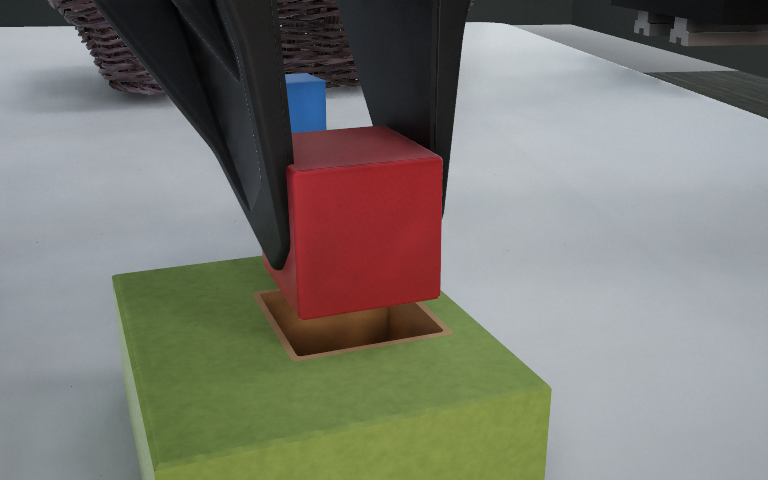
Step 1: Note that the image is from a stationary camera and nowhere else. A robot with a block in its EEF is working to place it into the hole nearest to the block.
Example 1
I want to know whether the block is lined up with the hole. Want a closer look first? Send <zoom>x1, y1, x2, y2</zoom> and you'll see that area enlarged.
<zoom>130, 0, 510, 380</zoom>
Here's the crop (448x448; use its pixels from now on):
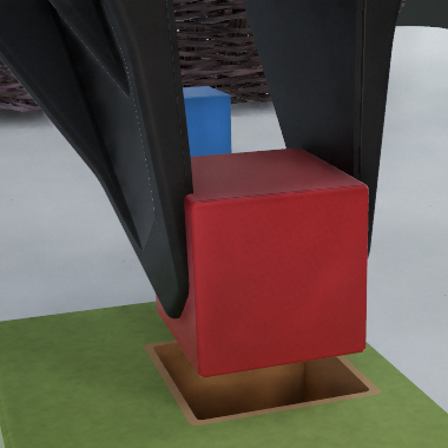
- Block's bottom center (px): [256, 332]
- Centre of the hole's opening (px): [256, 367]
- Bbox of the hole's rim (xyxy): [152, 324, 371, 420]
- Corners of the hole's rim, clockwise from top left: [152, 346], [303, 324], [371, 390], [197, 420]
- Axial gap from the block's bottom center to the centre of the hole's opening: 6.4 mm
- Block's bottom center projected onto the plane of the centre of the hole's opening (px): [257, 366]
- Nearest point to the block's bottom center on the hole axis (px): [255, 333]
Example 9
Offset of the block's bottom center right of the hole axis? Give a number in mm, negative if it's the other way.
0.1
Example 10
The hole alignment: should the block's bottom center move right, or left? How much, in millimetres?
0.1 mm left
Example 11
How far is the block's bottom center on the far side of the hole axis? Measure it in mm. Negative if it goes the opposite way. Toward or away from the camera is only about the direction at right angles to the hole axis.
0.6
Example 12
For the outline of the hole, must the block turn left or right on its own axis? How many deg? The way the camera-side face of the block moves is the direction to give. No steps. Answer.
0°
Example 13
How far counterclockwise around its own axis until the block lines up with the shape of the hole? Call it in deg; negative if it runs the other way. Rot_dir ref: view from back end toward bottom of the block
0
